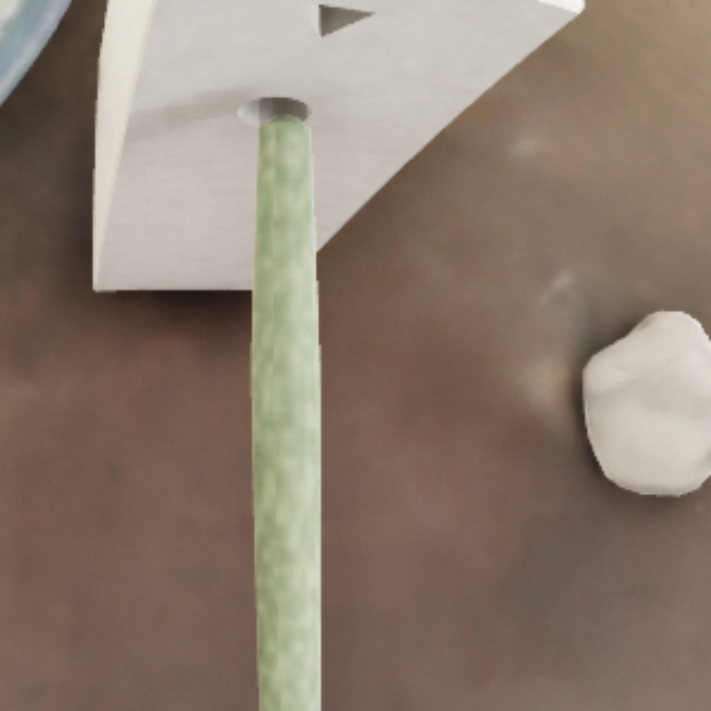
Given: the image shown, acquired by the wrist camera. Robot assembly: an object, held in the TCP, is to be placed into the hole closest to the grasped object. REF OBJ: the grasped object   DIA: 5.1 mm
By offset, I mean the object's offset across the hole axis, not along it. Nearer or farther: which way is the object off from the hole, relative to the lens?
Nearer
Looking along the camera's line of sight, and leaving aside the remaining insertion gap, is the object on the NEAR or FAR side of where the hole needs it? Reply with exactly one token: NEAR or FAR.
NEAR
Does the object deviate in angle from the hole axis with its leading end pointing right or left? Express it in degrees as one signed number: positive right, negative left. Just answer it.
+1
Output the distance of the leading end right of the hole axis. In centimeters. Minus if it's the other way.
+0.08
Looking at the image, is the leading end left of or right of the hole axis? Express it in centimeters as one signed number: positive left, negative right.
-0.08
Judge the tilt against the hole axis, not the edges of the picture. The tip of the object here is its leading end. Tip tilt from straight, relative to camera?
9° toward the camera.
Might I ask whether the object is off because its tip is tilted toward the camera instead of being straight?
Yes
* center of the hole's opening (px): [274, 112]
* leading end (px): [284, 118]
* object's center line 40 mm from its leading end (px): [288, 601]
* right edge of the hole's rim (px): [311, 112]
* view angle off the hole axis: 61°
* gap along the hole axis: 0.31 cm
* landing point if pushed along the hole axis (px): [283, 86]
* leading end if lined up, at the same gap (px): [274, 143]
